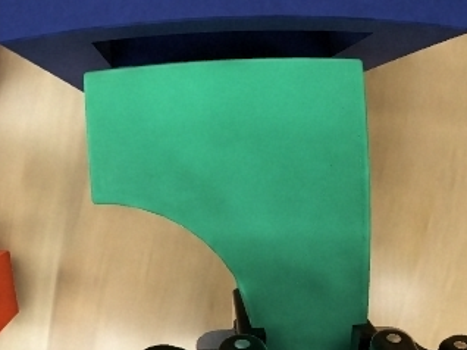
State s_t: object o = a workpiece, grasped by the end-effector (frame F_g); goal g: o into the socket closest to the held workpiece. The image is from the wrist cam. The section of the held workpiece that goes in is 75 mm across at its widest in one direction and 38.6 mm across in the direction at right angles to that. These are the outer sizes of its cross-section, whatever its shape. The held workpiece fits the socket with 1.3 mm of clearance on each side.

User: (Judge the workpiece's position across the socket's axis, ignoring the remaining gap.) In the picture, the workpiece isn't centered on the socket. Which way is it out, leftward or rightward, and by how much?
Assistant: Leftward, 3.3 mm

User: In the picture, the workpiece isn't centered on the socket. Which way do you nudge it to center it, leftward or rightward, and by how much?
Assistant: Rightward, 3.3 mm

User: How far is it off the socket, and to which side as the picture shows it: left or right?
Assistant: 3.3 mm to the left
